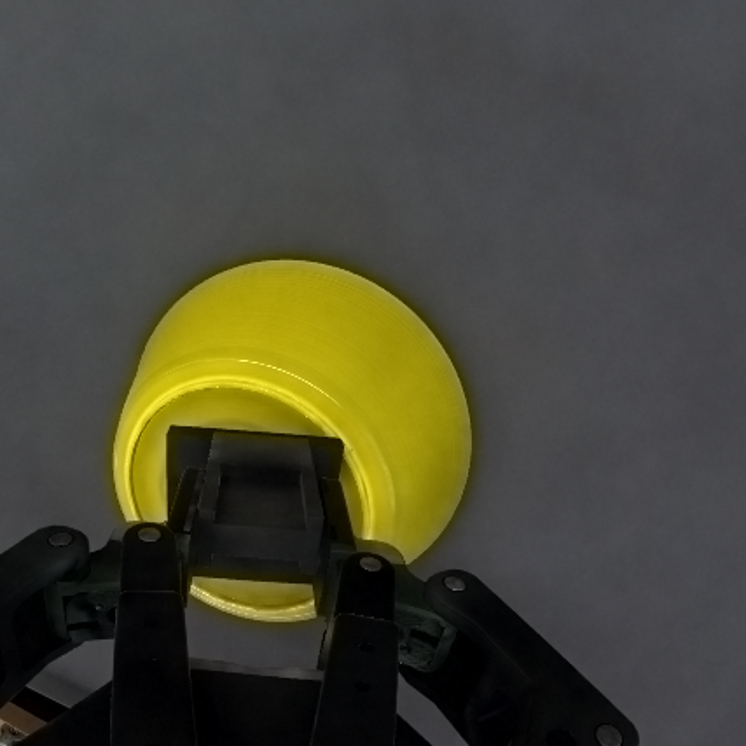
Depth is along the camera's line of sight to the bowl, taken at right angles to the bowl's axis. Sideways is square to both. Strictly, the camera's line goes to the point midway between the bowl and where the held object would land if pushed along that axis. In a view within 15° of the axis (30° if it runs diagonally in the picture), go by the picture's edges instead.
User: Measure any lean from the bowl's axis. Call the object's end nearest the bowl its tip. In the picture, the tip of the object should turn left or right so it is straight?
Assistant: right
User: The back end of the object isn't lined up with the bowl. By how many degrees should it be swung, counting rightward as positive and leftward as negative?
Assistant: -16°
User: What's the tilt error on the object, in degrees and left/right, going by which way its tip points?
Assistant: 16° left
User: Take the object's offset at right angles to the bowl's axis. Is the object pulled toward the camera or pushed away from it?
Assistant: pulled
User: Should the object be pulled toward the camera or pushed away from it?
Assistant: pushed
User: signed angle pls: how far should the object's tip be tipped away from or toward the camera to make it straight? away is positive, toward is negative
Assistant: -11°
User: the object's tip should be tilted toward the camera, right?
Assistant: yes
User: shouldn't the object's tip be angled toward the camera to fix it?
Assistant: yes
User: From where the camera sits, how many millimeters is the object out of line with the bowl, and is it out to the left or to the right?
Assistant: 3.6 mm, to the right
